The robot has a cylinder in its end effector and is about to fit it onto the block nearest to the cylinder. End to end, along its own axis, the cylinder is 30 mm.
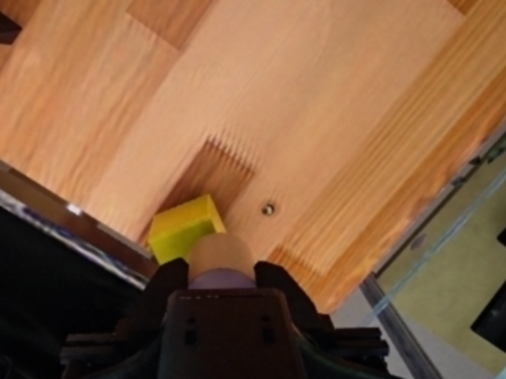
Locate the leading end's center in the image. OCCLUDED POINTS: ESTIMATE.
[220, 262]
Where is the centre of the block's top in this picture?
[190, 255]
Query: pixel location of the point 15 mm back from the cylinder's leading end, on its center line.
[221, 281]
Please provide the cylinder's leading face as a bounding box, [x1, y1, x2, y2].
[186, 231, 254, 292]
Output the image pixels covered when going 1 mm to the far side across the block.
2.1
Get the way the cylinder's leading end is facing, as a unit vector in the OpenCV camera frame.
[-0.01, -0.35, 0.94]
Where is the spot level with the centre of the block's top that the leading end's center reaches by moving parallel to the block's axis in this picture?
[220, 256]
